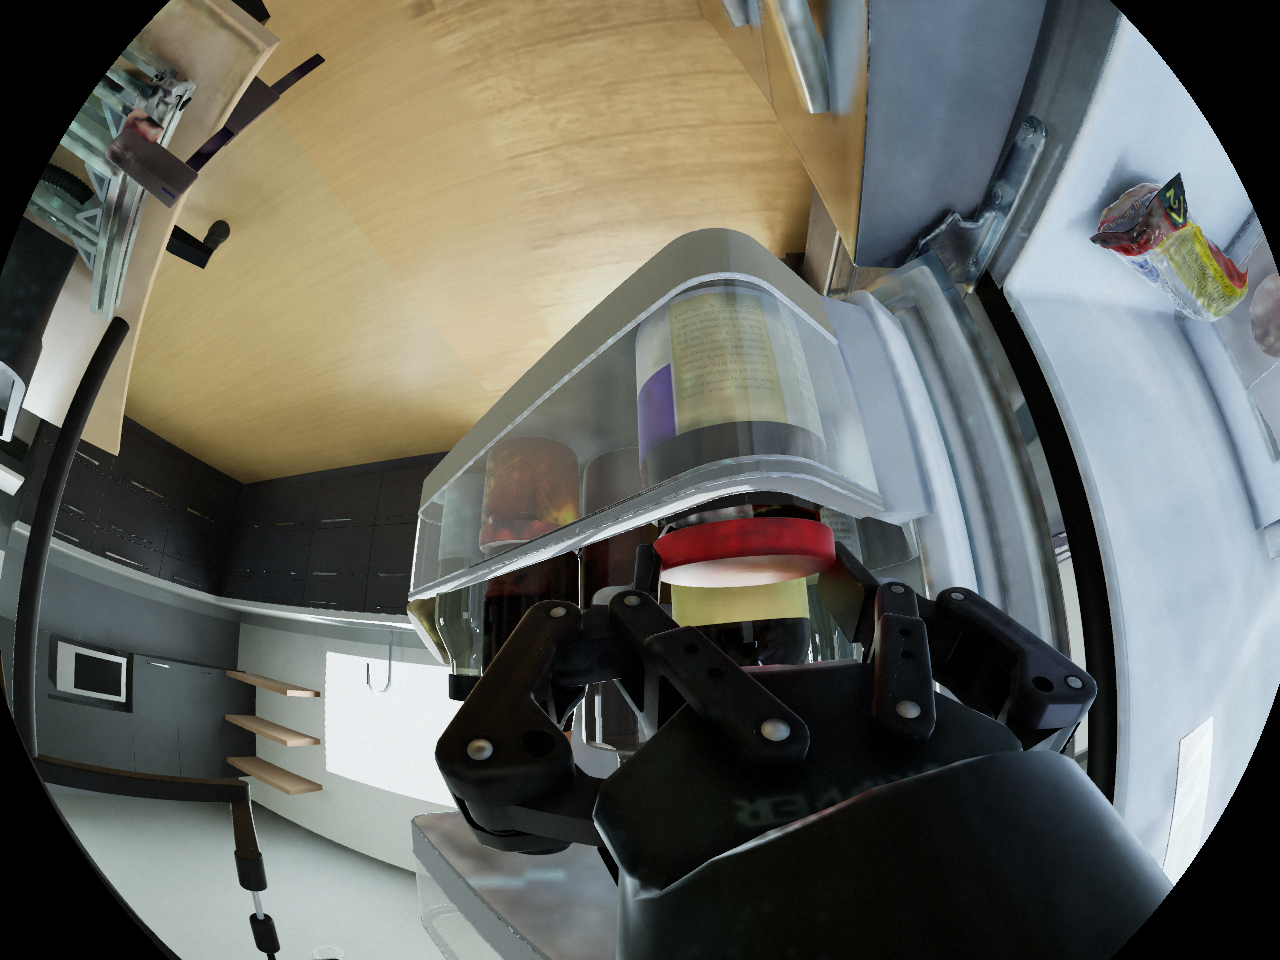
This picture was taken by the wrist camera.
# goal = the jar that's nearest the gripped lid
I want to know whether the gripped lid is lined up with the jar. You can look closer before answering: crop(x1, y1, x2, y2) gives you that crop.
crop(600, 410, 870, 680)
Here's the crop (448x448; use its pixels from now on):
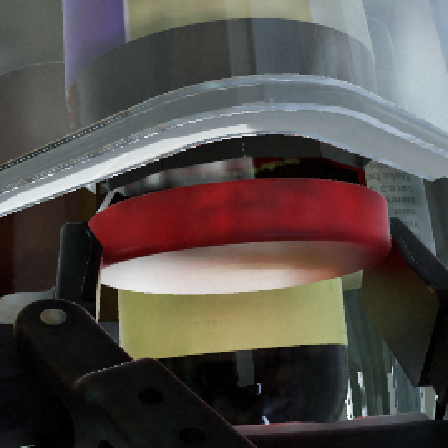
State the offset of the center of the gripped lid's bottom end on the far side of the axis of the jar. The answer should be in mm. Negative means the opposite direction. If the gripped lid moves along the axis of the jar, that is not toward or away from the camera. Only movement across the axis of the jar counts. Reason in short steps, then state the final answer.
Leading end at (237, 221), jar at (234, 203)
Gap along the axis ≈ 3.1 mm
Pushed straight on, it lands at (235, 207)
Its miss has a component of 4.2 px away from the camera
Scale that way ≈ 1.2 px/mm
Offset = 4.2 / 1.2 = 3.5 mm
So: +3.5
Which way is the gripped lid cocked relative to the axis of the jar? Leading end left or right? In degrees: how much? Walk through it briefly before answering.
Leading end at (237, 221)
10 mm back along its center line: (240, 267)
If it were straight, that would be at (241, 267)
The difference has a component of 0.8 px left
At about 4.76 px/mm, that's 0.8 / 4.76 = 0.2 mm
Its rear end leans asin(0.2 / 10) = 1° that way, so its leading end points right
So: 1 deg right
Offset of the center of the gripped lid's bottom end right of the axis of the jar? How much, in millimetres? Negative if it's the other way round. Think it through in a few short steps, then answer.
Leading end at (237, 221), jar at (234, 203)
Gap along the axis ≈ 3.1 mm
Pushed straight on, it lands at (235, 207)
Its miss has a component of 1.1 px right
Scale that way ≈ 4.71 px/mm
Offset = 1.1 / 4.71 = 0.2 mm
So: +0.2
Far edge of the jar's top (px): (237, 233)
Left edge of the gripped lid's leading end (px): (89, 232)
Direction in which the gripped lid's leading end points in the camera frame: [-0.01, -0.93, 0.37]
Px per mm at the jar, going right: 4.8
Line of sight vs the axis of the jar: 75 deg
